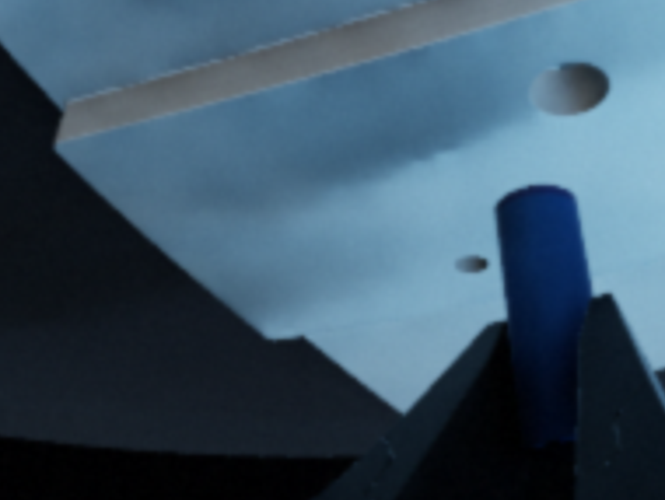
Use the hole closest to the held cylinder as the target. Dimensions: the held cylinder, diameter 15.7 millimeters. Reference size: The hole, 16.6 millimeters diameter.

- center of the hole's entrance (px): (569, 90)
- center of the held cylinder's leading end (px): (535, 204)
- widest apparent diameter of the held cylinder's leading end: 83 px
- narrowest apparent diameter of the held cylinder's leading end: 40 px
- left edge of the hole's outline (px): (529, 96)
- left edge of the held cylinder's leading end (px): (494, 210)
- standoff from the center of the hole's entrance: 26.3 mm
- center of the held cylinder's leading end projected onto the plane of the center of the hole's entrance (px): (523, 101)
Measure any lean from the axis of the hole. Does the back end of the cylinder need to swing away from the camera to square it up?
No
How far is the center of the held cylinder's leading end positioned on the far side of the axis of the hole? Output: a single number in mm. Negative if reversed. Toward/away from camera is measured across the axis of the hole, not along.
1.3
